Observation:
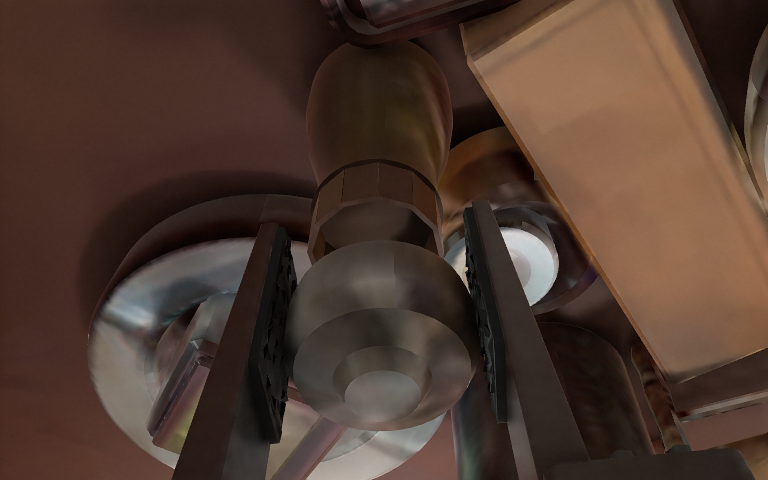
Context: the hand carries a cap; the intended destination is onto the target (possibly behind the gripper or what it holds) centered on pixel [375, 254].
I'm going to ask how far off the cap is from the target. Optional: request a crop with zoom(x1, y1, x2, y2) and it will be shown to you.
zoom(170, 110, 540, 480)
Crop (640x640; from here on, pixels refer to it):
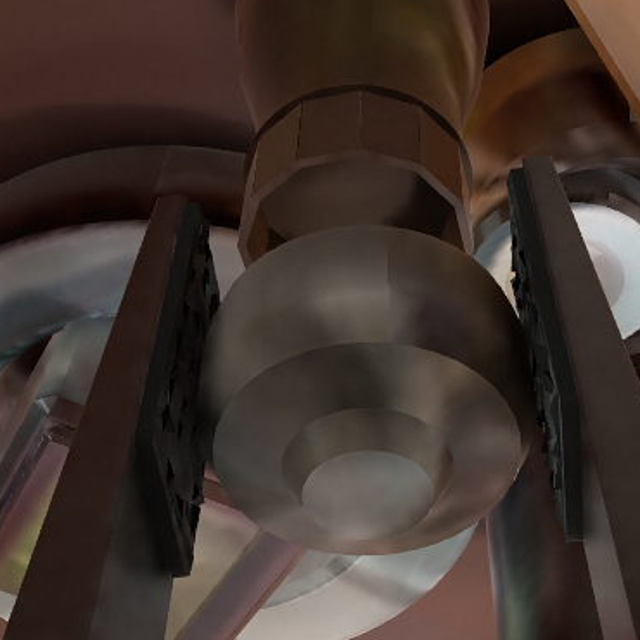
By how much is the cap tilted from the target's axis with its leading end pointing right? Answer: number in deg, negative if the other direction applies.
-1
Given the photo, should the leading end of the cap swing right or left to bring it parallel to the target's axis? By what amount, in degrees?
Right, 1°
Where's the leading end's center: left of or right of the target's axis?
Right
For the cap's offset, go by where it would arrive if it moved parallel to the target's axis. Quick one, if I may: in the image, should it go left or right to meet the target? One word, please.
left
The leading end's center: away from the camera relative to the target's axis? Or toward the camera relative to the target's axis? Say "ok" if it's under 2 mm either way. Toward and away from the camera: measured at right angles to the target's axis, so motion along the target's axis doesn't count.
Toward
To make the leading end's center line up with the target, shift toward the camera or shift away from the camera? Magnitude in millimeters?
Away, 6.3 mm
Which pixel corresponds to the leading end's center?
(365, 346)
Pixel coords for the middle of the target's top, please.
(355, 249)
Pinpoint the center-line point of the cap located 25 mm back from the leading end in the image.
(367, 489)
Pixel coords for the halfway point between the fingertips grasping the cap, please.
(362, 248)
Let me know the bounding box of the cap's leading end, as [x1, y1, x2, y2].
[211, 223, 518, 452]
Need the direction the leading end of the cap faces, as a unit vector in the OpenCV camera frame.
[-0.02, -0.60, 0.80]
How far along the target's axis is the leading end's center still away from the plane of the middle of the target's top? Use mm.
30.1 mm
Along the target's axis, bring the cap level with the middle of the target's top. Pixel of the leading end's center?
(367, 216)
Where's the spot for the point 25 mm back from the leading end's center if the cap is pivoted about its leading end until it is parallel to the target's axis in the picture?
(362, 485)
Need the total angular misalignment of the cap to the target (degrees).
2°
